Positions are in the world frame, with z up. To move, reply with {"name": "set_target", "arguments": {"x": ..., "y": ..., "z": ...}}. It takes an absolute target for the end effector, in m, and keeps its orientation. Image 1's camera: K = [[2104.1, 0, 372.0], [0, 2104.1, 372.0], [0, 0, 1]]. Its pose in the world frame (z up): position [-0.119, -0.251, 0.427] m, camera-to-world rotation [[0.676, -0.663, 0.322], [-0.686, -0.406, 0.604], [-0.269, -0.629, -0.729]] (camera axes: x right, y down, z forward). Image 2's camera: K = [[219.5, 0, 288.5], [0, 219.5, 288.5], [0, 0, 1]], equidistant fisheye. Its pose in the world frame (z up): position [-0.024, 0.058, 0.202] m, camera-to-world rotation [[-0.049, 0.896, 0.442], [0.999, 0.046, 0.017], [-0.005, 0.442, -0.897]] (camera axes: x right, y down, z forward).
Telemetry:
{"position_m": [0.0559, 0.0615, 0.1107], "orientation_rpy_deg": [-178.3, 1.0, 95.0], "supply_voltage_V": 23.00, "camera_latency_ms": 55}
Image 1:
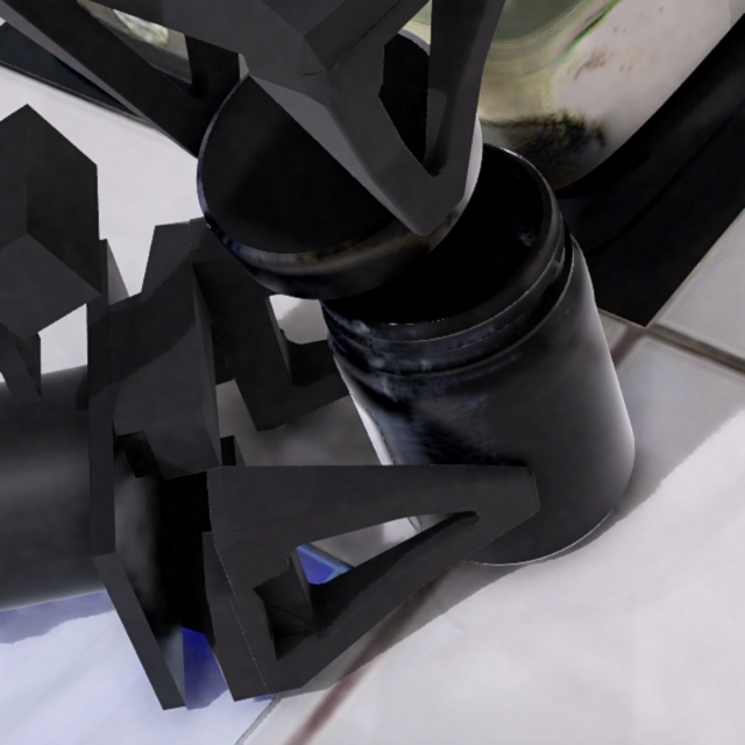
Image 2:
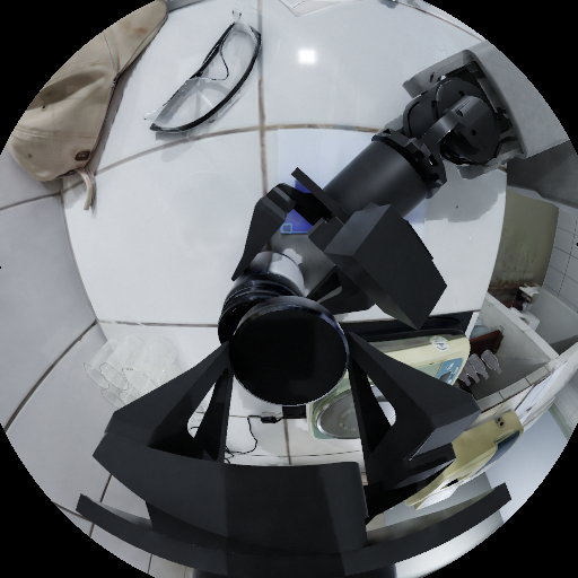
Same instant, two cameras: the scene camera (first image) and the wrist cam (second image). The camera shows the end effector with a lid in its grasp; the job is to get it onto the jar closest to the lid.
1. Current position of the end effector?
[0.0559, 0.0615, 0.1107]
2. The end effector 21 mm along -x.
{"name": "set_target", "arguments": {"x": 0.0349, "y": 0.0615, "z": 0.1107}}
